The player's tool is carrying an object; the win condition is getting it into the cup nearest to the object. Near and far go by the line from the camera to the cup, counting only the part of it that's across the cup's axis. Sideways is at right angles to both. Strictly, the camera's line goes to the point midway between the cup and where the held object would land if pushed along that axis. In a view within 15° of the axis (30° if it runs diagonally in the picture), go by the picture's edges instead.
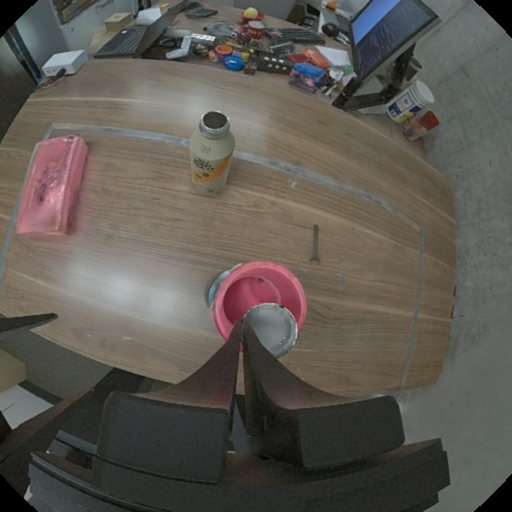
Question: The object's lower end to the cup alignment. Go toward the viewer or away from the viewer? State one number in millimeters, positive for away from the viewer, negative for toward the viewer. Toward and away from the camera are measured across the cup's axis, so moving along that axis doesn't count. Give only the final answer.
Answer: -7

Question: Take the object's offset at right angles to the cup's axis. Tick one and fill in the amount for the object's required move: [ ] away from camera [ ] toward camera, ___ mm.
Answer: Toward camera, 7 mm

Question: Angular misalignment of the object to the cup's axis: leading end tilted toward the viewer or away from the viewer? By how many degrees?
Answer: Away, 8.1 degrees

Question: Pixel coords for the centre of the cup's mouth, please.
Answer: [263, 309]

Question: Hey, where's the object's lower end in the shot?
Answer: [265, 328]

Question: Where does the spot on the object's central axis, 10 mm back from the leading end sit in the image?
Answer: [267, 330]

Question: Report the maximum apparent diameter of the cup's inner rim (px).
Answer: 82 px

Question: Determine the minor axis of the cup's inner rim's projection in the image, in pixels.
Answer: 79 px

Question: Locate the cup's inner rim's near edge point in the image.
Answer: [227, 287]

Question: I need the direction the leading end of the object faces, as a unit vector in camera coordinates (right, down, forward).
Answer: [-0.09, 0.16, 0.98]

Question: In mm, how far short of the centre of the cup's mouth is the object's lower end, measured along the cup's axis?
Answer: Can't tell exactly from this far: about 0 to 15 mm. A closer look would settle it.

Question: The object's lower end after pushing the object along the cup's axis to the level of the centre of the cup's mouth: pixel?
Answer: [263, 327]

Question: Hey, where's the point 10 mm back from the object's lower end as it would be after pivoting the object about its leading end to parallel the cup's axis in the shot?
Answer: [269, 331]
